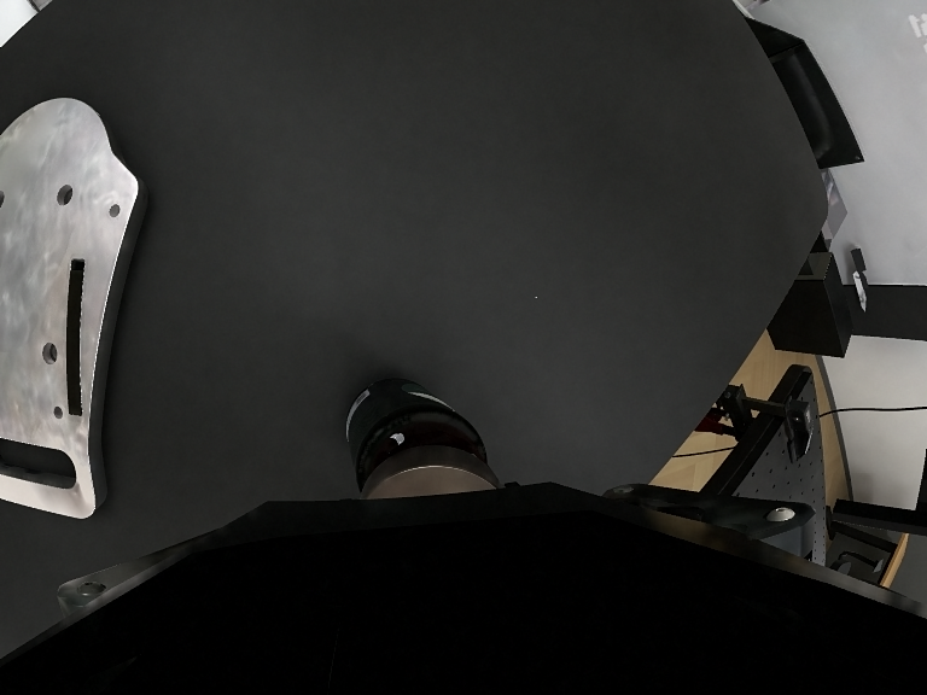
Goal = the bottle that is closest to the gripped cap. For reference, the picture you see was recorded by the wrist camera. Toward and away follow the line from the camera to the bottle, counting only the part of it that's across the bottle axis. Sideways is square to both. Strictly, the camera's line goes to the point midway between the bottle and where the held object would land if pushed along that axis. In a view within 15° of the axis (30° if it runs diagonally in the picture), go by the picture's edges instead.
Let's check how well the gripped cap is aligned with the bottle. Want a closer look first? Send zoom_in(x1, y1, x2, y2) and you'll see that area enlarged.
zoom_in(280, 360, 560, 640)
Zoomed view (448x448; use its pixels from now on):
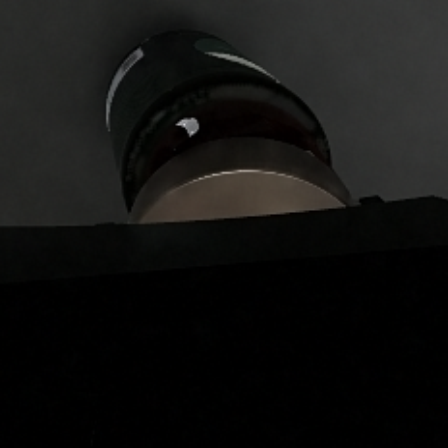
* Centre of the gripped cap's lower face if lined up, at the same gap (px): [275, 245]
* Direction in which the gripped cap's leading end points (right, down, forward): [-0.11, -0.13, 0.99]
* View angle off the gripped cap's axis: 30 degrees
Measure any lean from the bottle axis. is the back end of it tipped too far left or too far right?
left
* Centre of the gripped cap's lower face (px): [244, 243]
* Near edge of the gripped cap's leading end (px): [186, 149]
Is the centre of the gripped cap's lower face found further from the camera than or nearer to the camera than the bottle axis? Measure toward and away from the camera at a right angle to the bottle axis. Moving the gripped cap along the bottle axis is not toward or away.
Nearer
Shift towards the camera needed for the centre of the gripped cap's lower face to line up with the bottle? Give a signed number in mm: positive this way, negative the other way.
-5
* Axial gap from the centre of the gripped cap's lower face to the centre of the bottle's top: 16 mm
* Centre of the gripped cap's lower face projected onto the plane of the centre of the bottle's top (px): [227, 216]
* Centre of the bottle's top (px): [256, 218]
